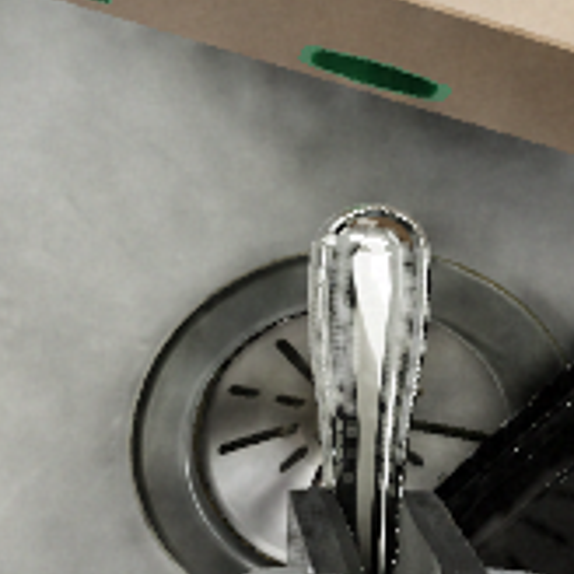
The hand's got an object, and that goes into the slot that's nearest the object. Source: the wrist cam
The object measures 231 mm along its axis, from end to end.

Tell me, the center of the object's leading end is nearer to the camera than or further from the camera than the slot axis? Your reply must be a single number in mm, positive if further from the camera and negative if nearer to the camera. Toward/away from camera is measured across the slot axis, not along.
+4.1
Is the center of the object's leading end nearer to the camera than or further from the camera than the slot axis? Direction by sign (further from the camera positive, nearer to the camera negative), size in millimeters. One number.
+4.1
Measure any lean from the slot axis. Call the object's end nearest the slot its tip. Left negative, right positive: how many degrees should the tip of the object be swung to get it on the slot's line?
14.8°
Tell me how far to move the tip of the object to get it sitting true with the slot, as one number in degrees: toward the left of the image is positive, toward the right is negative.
-14.8°
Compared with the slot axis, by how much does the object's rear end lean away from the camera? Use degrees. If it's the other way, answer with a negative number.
+8.3
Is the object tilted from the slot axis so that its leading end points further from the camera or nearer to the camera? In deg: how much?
8.3° nearer
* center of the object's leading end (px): (371, 202)
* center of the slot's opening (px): (374, 74)
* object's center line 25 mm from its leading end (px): (366, 348)
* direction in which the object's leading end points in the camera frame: [0.01, -0.99, -0.11]
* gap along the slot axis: 20.0 mm
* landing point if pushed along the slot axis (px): (404, 90)
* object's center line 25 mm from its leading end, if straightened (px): (330, 343)
